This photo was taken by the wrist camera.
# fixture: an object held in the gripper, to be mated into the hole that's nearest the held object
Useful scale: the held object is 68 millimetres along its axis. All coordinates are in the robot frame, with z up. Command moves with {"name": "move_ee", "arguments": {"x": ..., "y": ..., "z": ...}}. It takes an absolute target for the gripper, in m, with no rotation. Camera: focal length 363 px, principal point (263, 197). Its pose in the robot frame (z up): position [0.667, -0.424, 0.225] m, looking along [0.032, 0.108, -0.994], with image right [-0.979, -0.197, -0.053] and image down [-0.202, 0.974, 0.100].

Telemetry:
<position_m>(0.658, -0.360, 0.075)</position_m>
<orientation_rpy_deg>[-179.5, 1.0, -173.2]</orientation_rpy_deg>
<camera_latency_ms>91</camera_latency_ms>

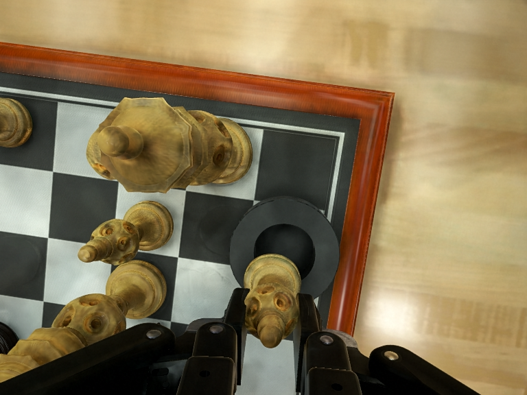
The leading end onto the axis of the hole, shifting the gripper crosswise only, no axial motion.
{"name": "move_ee", "arguments": {"x": 0.654, "y": -0.373, "z": 0.075}}
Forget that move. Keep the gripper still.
{"name": "move_ee", "arguments": {"x": 0.658, "y": -0.360, "z": 0.075}}
